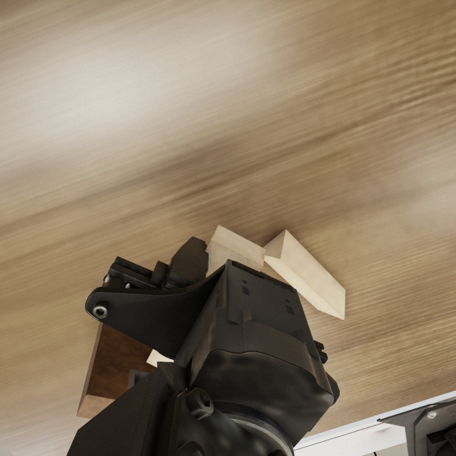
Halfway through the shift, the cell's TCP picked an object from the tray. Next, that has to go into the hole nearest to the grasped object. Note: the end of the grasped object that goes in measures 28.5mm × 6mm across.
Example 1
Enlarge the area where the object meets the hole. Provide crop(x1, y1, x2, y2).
crop(100, 236, 320, 456)
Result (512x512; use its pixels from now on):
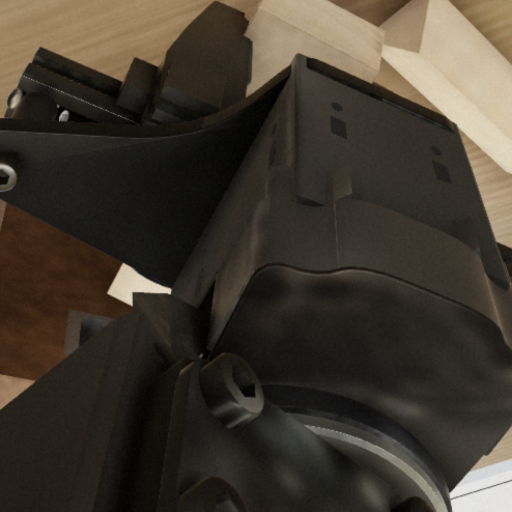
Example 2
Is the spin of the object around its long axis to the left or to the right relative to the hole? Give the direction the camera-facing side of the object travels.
left
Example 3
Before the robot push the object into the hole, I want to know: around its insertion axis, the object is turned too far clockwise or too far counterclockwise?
Too far clockwise
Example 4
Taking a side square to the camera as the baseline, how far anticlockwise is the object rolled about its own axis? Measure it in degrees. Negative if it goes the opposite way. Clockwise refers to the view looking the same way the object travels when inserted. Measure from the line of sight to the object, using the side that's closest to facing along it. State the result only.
+6
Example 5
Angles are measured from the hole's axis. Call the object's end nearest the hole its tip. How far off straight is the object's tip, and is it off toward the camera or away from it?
3°, toward the camera
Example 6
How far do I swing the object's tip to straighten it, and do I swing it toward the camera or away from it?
3°, away from the camera
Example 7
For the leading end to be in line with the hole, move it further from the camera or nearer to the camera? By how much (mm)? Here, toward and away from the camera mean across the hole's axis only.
further, 3 mm
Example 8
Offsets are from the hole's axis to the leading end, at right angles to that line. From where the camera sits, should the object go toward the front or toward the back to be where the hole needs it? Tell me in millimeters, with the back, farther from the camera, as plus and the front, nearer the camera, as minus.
+3 mm
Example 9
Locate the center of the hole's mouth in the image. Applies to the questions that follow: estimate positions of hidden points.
(142, 346)
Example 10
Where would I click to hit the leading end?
(159, 315)
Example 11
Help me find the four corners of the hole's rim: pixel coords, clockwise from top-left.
(82, 315), (201, 341), (202, 377), (77, 352)
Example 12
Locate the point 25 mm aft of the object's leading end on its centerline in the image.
(199, 243)
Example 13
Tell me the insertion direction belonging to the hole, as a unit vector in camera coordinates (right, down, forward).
[-0.44, 0.81, 0.38]
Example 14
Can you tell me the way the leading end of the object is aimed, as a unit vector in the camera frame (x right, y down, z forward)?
[-0.45, 0.83, 0.33]
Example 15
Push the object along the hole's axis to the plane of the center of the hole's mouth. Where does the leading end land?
(137, 354)
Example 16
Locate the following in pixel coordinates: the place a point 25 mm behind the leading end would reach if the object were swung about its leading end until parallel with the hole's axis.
(198, 247)
